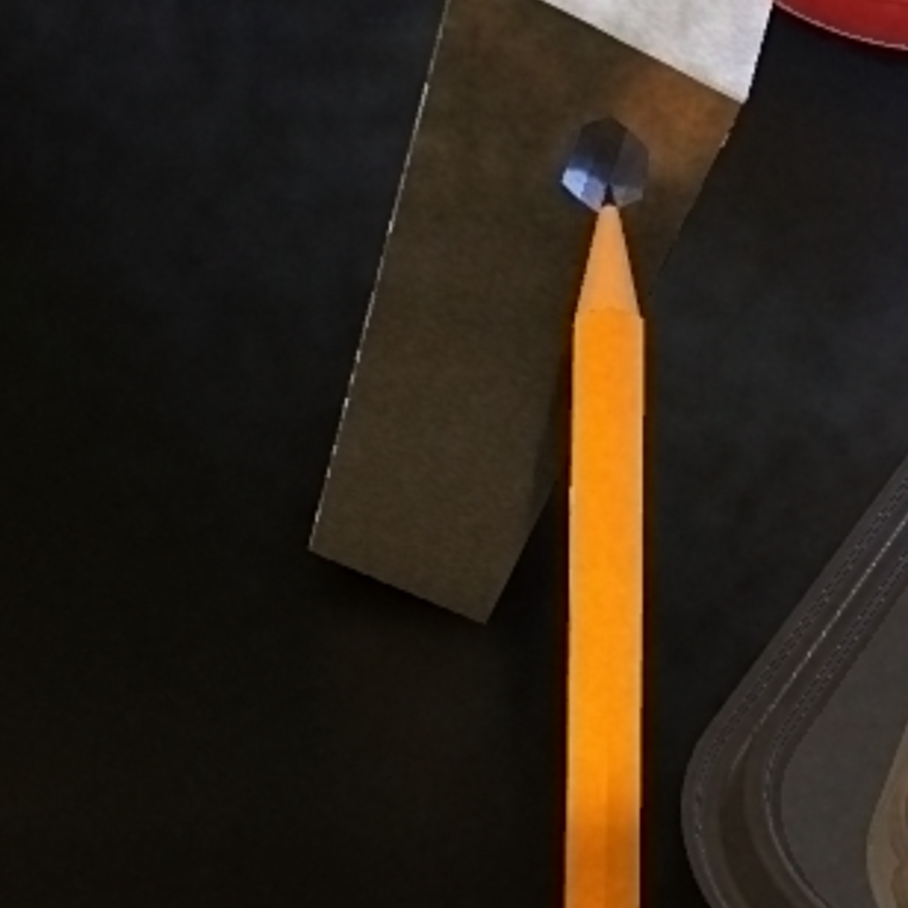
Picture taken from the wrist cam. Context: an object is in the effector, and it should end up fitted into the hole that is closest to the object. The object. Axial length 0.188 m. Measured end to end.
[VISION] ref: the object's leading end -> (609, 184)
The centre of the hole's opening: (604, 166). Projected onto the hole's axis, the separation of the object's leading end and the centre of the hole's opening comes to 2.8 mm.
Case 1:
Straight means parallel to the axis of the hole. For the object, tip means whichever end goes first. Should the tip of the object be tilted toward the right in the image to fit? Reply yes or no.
yes

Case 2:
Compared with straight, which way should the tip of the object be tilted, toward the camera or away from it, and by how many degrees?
Away from the camera, 18.5°

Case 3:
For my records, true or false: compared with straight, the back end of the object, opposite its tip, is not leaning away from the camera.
False
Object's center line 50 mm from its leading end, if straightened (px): (492, 528)
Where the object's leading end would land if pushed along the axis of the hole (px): (614, 169)
